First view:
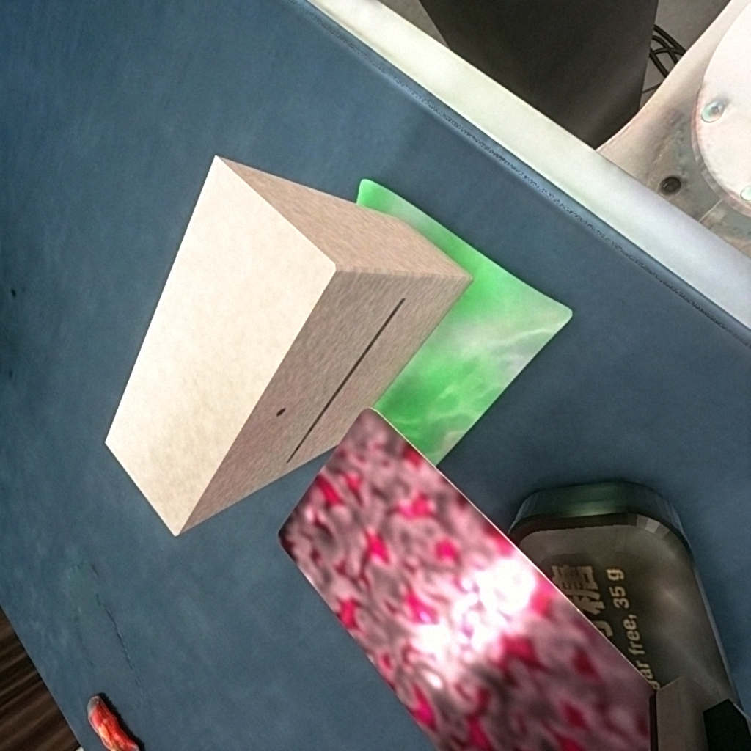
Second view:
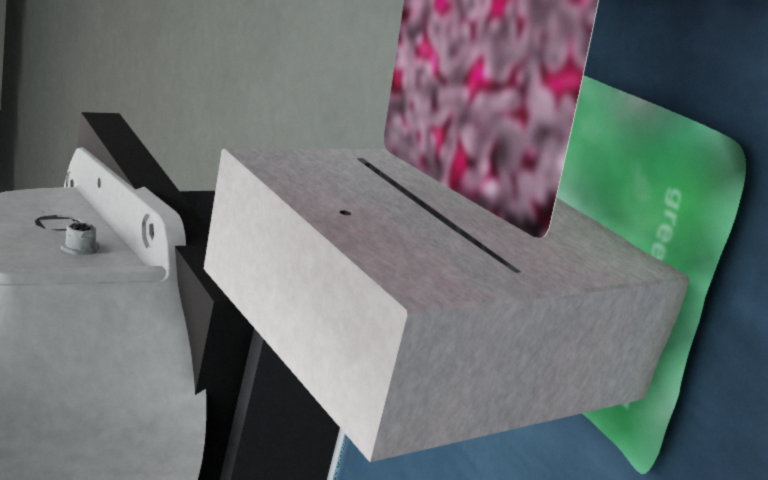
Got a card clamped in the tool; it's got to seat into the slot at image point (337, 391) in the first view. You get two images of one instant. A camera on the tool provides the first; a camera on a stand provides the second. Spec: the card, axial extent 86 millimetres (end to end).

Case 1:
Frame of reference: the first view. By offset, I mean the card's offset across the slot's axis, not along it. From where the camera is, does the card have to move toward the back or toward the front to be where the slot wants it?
front
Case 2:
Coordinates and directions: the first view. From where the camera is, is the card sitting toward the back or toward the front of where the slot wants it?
back
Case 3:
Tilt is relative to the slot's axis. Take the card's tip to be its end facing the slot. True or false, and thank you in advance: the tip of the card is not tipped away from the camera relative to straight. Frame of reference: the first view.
False
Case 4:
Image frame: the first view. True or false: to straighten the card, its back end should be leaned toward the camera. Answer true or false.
false
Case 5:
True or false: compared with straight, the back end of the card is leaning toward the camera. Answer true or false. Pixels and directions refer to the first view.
true
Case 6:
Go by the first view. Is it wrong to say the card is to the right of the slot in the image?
Yes
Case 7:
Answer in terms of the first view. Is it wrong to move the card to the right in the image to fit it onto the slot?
No
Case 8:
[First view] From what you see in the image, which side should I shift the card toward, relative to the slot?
The right
